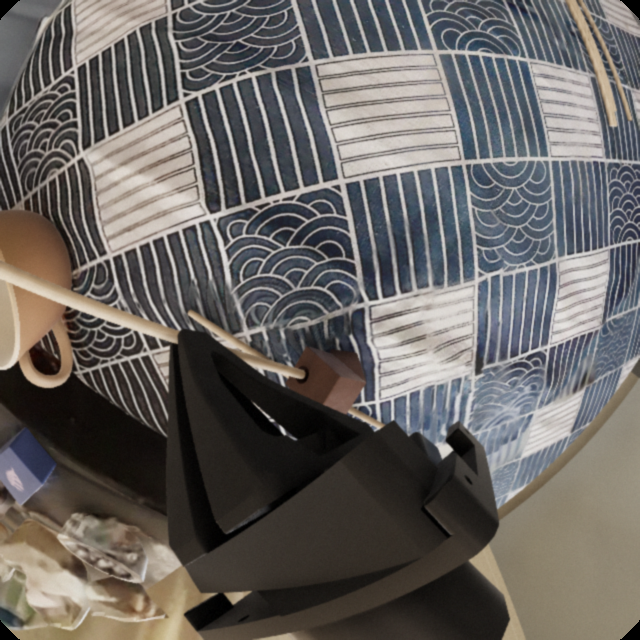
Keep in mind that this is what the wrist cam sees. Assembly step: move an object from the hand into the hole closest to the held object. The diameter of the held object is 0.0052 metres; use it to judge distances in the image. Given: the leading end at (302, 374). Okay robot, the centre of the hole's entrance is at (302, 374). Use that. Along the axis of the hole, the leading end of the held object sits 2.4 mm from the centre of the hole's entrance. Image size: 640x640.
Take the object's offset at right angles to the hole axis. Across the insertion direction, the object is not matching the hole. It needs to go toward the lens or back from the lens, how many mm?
Back from the lens, 2.9 mm.
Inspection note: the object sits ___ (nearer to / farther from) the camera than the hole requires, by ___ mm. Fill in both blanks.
Nearer to, 2.9 mm
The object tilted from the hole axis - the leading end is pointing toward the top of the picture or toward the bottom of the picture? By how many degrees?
1° down
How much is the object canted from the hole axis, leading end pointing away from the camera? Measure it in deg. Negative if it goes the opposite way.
+7
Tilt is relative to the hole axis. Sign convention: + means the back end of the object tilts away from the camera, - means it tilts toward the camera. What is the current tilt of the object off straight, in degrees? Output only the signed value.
-7
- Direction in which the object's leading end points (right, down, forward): [0.58, 0.31, 0.75]
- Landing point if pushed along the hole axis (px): (305, 375)
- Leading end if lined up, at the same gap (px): (299, 374)
